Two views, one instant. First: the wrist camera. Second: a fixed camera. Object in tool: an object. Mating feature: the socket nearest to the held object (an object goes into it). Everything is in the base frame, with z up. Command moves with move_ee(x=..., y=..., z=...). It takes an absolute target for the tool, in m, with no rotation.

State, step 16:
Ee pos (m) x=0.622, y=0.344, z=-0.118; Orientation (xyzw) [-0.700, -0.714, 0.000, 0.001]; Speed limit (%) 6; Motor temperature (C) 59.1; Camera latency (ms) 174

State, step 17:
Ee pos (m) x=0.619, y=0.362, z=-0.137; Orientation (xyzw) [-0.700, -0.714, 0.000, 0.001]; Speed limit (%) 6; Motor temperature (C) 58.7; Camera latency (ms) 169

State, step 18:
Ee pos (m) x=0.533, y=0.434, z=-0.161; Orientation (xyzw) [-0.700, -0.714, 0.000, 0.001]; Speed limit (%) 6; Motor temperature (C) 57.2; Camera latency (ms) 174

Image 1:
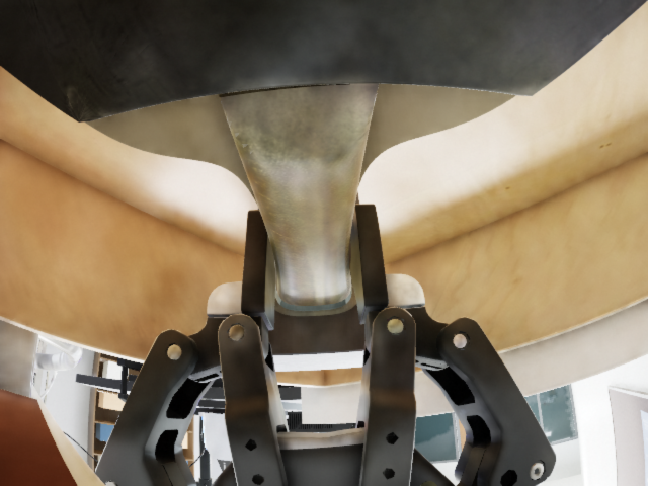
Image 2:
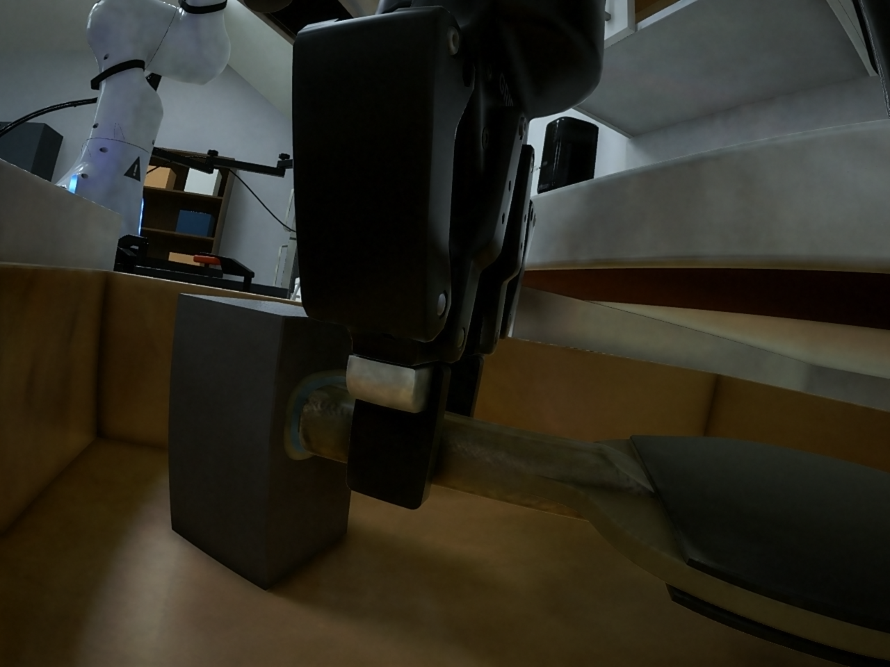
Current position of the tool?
x=0.533, y=0.434, z=-0.161
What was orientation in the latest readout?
[-0.700, -0.714, 0.000, 0.001]
